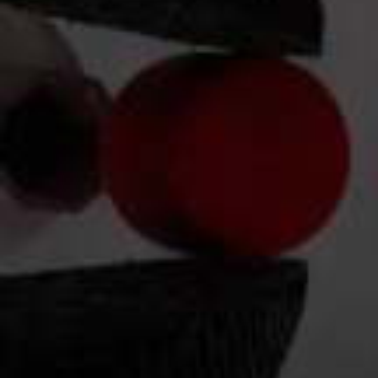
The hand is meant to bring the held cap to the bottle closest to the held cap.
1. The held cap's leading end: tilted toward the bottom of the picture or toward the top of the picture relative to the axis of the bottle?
Down
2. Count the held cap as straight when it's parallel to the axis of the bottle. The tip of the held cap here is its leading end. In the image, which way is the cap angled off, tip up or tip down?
Tip down
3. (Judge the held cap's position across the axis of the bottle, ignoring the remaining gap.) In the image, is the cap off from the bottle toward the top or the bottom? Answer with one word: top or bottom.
top
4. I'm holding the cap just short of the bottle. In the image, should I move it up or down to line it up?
down
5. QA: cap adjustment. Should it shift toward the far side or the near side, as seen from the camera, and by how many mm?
Near side, 2.4 mm
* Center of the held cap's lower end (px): (192, 153)
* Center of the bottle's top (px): (60, 142)
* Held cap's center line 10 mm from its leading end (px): (241, 155)
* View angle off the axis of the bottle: 29°
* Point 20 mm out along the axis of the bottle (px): (150, 156)
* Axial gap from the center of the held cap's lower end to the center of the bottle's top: 24.5 mm
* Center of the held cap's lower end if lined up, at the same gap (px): (172, 159)
